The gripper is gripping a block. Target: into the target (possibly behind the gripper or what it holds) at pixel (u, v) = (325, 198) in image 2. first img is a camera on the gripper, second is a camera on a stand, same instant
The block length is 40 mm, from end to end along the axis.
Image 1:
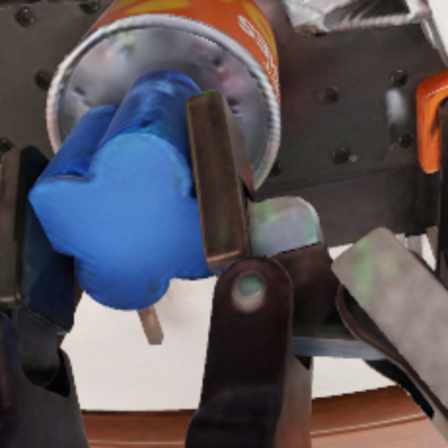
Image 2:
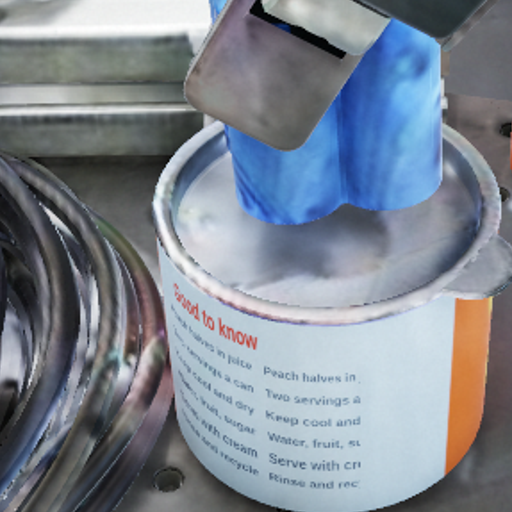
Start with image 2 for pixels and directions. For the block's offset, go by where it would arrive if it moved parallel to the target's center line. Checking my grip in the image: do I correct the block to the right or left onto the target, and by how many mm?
Left, 1 mm
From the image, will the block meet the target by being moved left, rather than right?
Yes
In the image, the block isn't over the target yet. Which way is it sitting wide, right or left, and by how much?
Right, 1 mm
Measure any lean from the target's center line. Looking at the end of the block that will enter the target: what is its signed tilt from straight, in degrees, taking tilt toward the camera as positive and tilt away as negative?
3°
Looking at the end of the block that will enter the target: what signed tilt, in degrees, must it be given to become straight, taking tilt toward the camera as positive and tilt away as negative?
-3°
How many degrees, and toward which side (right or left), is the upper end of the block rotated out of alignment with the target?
4° to the left
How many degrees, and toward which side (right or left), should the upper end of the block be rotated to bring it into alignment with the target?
4° to the right
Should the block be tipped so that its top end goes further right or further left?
right
